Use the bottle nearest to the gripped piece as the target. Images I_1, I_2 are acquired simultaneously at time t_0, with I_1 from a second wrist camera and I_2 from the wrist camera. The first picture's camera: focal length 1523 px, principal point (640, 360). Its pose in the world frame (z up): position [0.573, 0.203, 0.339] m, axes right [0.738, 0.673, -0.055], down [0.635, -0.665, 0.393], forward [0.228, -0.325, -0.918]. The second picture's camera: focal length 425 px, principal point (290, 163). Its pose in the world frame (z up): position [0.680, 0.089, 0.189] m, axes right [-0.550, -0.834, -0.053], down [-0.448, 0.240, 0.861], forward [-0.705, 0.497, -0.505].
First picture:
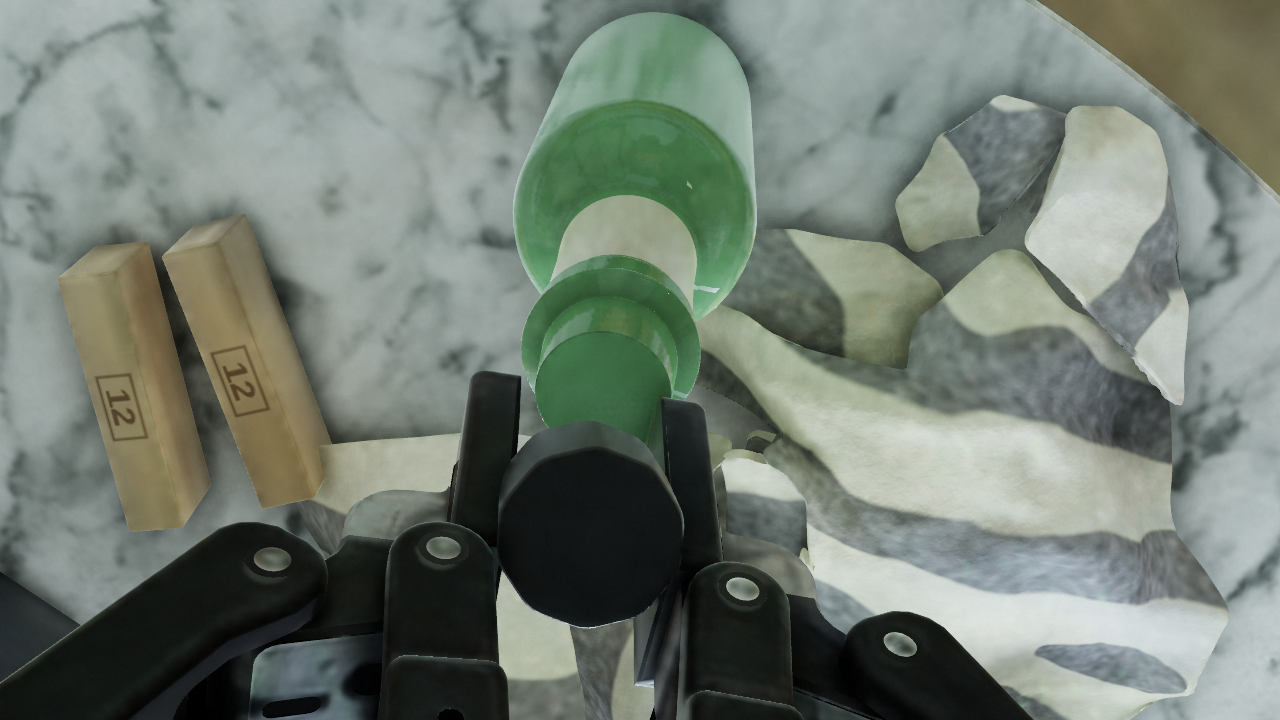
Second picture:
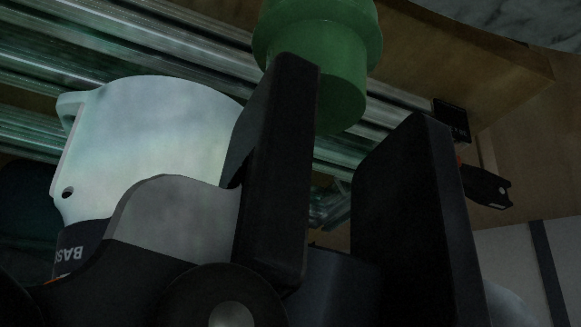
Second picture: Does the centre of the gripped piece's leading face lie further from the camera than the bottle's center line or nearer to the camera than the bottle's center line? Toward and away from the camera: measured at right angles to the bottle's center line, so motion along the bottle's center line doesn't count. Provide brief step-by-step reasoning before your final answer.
The second picture: leading end at (313, 257), bottle at (314, 107)
The first picture: leading end at (583, 505), bottle at (603, 394)
Let g be the gap along the axis, d the offset away from the second picture's camera, and s the offset to the right in the second picture
s ≈ 0.6 mm
In the second picture it looks 23.1 mm out along the axis: 0.79 g + 0.61 d = 23.1
In the first picture it looks 14.4 mm out along the axis: 0.42 g - 0.81 d + 0.4 s = 14.4
Solving: g = 30.5 mm, d = -1.7 mm
Answer: Nearer
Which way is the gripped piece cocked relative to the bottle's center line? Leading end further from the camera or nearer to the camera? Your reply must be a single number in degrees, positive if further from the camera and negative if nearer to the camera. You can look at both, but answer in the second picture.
-10
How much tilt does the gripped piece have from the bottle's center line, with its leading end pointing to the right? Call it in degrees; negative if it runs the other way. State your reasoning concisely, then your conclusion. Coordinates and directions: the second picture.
Leading end at (313, 257)
10 mm back along its center line: (299, 323)
If it were straight, that would be at (311, 324)
The difference has a component of 12.6 px to the left
At about 6.83 px/mm, that's 12.6 / 6.83 = 1.8 mm
Its tail end leans asin(1.8 / 10) = 10° that way, so its leading end points to the right
Answer: 10
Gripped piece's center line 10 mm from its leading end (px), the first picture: (587, 529)
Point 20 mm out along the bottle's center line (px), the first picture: (591, 456)
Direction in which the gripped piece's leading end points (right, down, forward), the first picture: [-0.08, -0.19, 0.98]
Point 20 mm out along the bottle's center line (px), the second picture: (311, 200)
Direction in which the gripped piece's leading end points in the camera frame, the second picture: [0.23, -0.91, 0.34]
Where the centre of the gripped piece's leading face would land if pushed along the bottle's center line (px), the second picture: (317, 102)
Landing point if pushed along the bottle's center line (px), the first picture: (602, 405)
